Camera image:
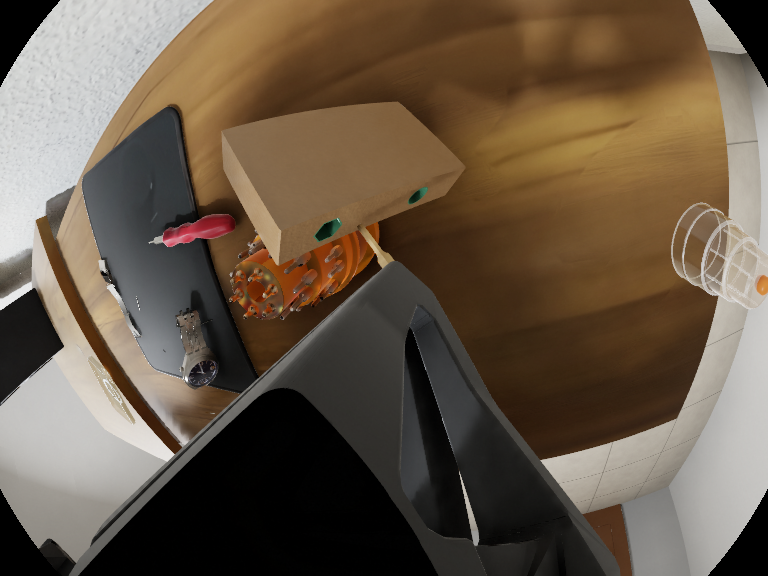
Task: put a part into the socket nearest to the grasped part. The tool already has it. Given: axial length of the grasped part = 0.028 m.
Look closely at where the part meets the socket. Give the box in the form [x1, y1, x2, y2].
[270, 150, 410, 290]
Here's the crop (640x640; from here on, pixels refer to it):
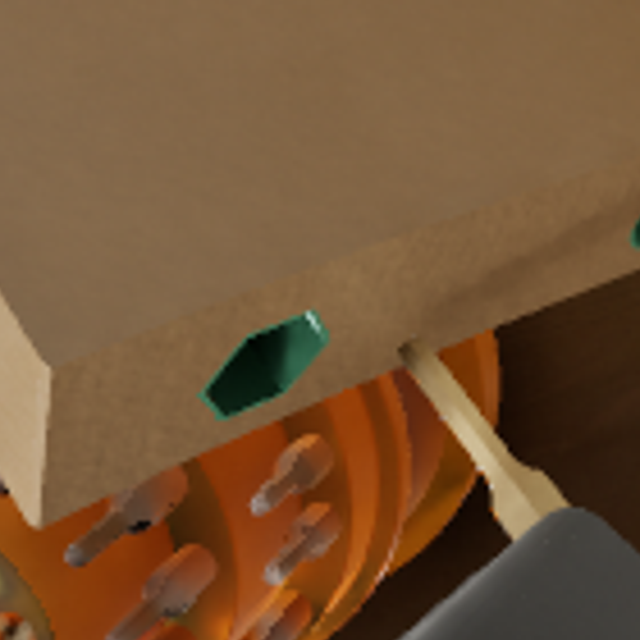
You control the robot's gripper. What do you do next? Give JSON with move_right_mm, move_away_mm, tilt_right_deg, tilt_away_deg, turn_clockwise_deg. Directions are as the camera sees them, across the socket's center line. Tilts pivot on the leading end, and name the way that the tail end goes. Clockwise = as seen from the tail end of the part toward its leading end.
{"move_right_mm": -6.9, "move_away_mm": -7.2, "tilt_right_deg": 0, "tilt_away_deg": -9, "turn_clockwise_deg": 0}
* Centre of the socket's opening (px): (266, 366)
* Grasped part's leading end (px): (404, 340)
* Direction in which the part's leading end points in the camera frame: [-0.59, -0.81, 0.00]
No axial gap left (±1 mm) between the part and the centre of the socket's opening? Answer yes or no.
Yes
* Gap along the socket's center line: 0.5 mm
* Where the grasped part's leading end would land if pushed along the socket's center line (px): (399, 333)
